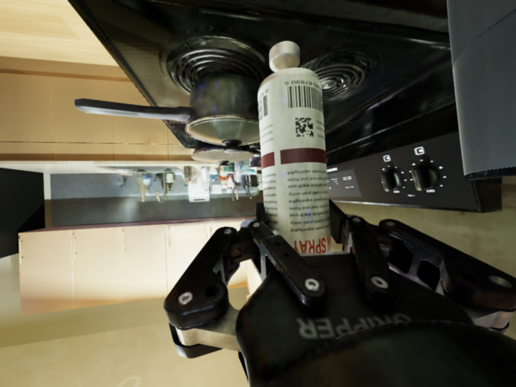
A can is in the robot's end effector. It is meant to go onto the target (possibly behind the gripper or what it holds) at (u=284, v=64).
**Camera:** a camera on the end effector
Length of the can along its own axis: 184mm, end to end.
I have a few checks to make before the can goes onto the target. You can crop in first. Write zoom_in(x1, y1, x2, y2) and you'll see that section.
zoom_in(150, 0, 380, 230)
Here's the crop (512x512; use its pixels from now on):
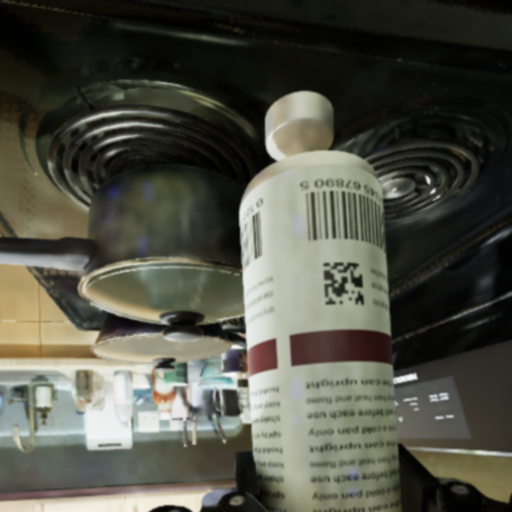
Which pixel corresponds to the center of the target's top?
[299, 143]
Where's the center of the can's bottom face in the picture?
[308, 194]
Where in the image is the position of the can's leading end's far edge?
[308, 226]
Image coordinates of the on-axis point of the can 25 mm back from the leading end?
[311, 259]
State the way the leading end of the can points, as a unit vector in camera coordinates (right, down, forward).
[-0.06, -1.00, 0.01]
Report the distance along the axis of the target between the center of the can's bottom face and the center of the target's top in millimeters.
21 mm
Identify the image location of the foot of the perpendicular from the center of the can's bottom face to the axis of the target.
[301, 197]
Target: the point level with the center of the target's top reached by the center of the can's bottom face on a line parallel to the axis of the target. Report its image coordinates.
[306, 139]
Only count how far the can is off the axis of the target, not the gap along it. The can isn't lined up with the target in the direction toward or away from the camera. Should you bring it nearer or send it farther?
Farther
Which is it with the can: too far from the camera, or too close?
Too close to the camera, 2 mm.
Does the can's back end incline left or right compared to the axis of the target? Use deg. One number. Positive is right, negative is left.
1
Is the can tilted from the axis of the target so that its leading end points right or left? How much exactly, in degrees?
1° left
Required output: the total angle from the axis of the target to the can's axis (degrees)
1
